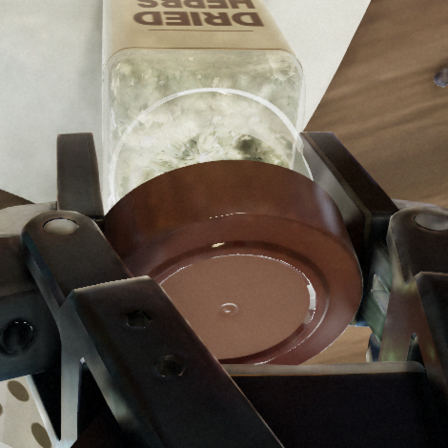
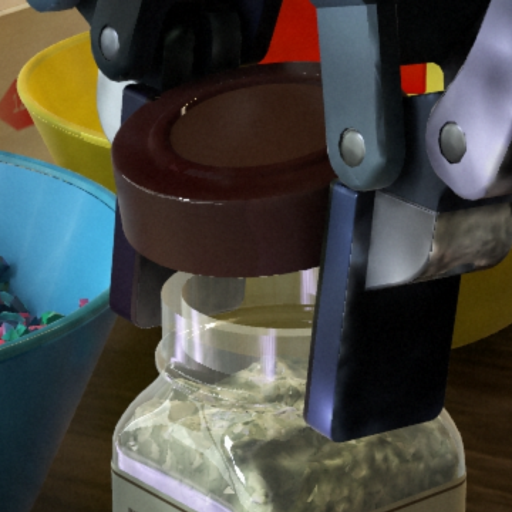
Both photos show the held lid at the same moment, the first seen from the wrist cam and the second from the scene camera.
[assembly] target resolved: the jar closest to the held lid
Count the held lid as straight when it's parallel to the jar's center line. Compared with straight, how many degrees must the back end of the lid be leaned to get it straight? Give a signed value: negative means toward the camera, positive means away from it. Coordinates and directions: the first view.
-13°
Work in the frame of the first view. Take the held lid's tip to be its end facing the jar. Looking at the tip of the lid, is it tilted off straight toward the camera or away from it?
Toward
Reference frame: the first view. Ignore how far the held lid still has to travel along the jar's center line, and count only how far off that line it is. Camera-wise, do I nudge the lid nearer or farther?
nearer
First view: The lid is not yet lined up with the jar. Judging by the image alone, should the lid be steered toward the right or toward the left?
Toward the right
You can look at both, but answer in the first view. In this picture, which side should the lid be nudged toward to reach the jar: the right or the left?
It should be nudged toward the right.
